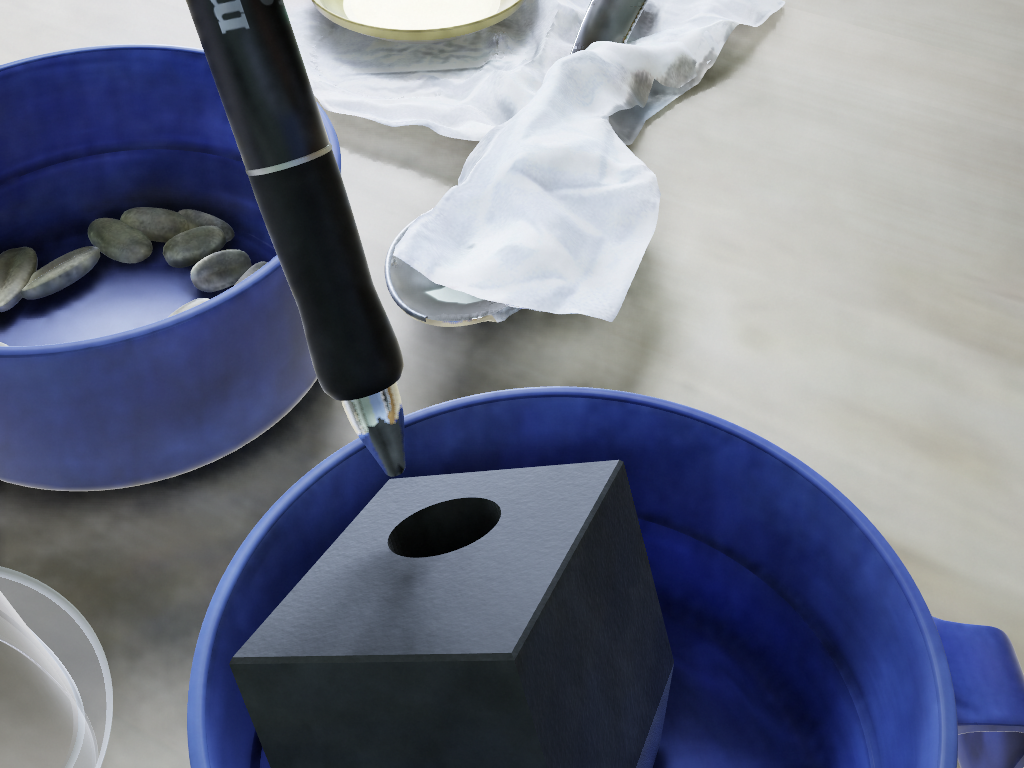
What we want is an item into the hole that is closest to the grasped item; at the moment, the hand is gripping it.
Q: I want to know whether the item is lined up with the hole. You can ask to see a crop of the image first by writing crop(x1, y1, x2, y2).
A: crop(130, 110, 610, 590)
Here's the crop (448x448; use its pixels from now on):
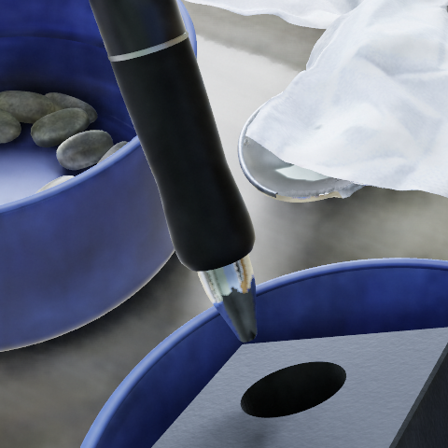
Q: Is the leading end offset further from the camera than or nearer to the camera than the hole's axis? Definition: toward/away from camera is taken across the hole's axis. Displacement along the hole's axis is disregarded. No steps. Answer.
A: further
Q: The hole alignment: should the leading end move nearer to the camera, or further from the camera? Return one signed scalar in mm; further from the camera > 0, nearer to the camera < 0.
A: -1.4
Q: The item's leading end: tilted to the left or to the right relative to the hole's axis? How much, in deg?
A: 1° right
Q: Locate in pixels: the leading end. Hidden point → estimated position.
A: x=248, y=338
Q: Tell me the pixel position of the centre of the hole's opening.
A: x=293, y=388
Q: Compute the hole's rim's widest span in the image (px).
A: 110
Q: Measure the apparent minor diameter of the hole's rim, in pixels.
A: 47
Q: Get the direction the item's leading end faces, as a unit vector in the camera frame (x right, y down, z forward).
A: [0.27, 0.90, 0.35]
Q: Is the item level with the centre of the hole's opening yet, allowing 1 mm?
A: no
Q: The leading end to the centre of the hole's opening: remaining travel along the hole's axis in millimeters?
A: 9.8 mm
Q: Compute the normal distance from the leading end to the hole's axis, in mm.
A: 4.4
